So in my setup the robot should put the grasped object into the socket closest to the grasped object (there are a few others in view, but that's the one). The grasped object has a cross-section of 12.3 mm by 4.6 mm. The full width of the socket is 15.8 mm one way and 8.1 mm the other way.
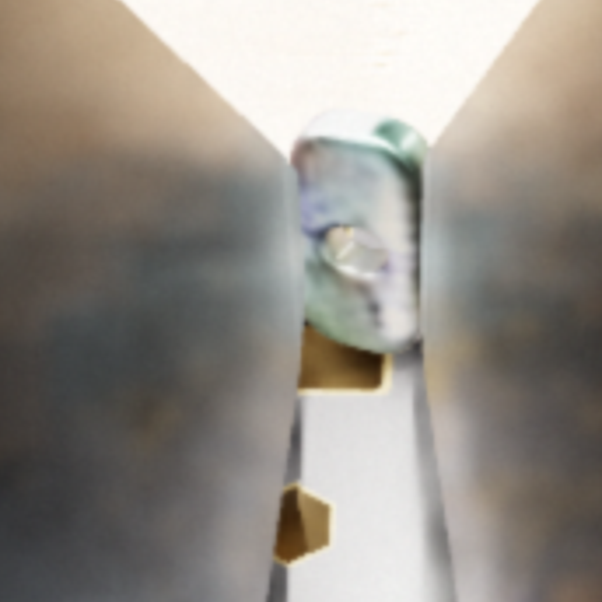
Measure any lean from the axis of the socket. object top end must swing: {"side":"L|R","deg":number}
{"side":"L","deg":2}

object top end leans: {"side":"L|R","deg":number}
{"side":"R","deg":2}

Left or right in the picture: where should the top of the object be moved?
Left

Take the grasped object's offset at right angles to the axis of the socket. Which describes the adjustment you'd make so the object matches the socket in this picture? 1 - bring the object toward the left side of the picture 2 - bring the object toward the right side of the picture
1

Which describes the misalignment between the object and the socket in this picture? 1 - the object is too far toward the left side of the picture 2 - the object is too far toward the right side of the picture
2

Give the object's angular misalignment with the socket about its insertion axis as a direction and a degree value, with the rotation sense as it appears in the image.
clockwise 19 deg

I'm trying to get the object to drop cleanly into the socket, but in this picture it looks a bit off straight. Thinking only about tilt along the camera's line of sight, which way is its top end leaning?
Away from the camera

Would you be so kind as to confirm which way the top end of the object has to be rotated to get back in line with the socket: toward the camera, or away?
Toward

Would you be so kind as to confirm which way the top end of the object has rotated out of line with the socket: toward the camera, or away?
Away
